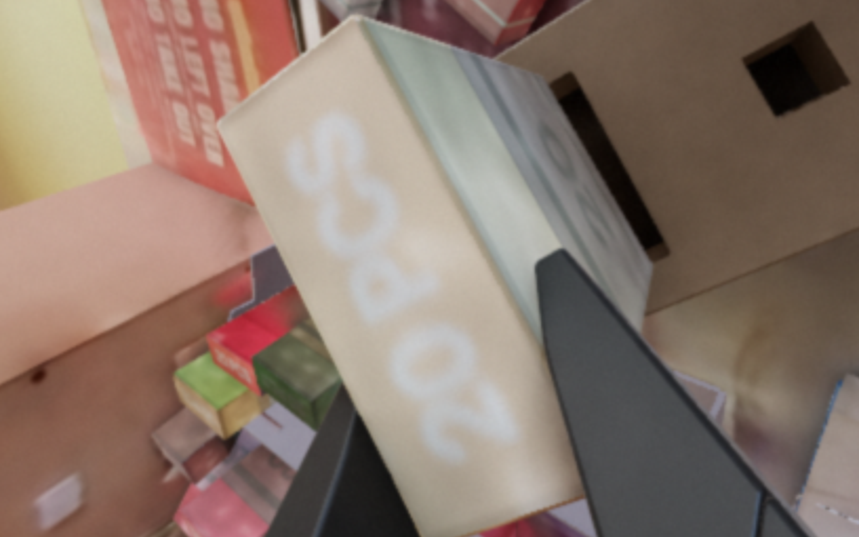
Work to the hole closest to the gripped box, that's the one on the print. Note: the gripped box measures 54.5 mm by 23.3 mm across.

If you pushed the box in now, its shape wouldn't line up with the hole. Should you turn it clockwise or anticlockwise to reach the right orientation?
Turn it clockwise.

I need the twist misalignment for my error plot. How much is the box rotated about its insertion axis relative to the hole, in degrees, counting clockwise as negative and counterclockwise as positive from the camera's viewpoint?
1.7°

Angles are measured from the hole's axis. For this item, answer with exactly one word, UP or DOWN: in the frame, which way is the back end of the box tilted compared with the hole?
DOWN

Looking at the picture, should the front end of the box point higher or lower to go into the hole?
lower

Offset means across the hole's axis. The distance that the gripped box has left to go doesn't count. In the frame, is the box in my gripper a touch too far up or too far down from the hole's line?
down

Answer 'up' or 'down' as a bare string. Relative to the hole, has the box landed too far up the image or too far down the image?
down

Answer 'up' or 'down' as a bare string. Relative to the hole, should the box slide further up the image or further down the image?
up

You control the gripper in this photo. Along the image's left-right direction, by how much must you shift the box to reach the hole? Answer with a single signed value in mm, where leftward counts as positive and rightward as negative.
-3.4 mm

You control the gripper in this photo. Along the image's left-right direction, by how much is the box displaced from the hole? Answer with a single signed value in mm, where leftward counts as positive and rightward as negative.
+3.4 mm
